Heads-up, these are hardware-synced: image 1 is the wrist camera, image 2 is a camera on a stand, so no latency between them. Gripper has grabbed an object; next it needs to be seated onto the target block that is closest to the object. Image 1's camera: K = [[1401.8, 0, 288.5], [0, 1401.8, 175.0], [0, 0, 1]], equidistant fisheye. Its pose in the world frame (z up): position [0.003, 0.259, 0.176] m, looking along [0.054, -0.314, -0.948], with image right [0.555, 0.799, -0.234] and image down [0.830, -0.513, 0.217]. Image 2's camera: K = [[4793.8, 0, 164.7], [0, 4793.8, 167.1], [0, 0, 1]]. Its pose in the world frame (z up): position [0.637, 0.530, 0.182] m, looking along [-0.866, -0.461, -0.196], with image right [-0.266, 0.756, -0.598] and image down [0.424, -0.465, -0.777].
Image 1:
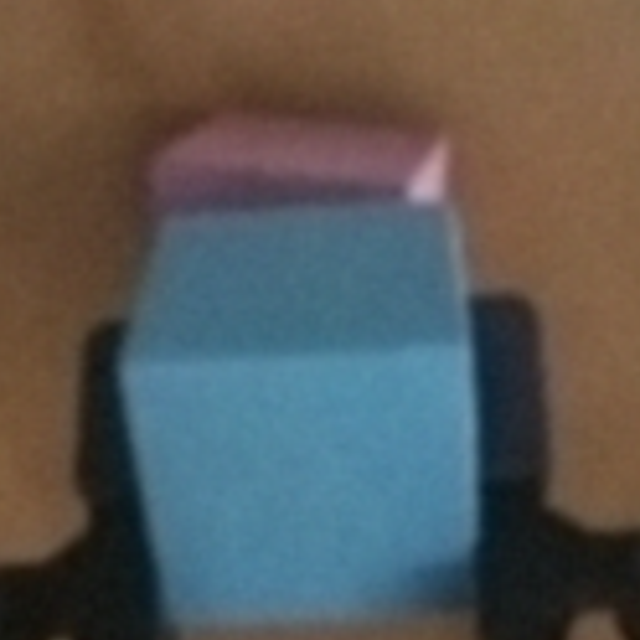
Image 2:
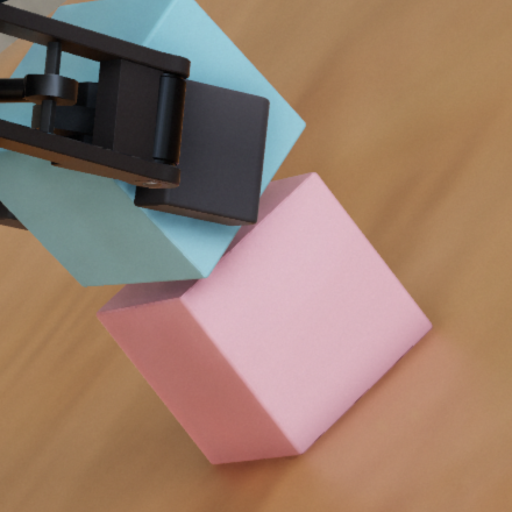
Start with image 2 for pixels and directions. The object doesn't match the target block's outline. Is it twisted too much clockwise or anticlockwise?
anticlockwise
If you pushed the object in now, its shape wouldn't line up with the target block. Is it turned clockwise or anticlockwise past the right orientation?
It's turned anticlockwise past it.
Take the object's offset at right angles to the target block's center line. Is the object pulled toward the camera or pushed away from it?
pulled
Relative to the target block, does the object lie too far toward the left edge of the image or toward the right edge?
It lies too far toward the right edge.
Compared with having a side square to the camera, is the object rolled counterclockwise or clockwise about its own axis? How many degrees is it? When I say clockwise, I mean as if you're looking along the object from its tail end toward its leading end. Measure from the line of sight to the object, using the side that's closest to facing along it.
29.4° counterclockwise
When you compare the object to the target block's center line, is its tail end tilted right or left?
left
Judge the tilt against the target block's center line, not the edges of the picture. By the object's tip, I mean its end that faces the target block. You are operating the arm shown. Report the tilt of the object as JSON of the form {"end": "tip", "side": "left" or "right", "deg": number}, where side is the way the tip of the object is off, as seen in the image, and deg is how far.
{"end": "tip", "side": "right", "deg": 4.9}
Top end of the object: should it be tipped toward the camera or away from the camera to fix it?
away
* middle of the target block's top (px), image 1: (270, 300)
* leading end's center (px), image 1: (318, 331)
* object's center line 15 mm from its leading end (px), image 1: (313, 407)
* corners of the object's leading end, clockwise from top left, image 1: (161, 214), (452, 195), (463, 438), (198, 452)
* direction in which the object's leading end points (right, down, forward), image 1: [0.05, -0.40, 0.91]
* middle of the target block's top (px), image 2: (203, 242)
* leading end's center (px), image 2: (195, 207)
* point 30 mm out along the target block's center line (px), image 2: (82, 85)
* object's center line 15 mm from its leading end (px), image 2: (132, 139)
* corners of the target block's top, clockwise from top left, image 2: (91, 314), (225, 189), (317, 168), (179, 298)
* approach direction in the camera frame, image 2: [0.60, 0.78, 0.20]
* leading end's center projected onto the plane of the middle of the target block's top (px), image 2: (221, 240)
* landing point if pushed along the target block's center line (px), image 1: (330, 313)
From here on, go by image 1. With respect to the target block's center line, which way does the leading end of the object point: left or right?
left
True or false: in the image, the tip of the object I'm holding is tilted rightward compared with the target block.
False
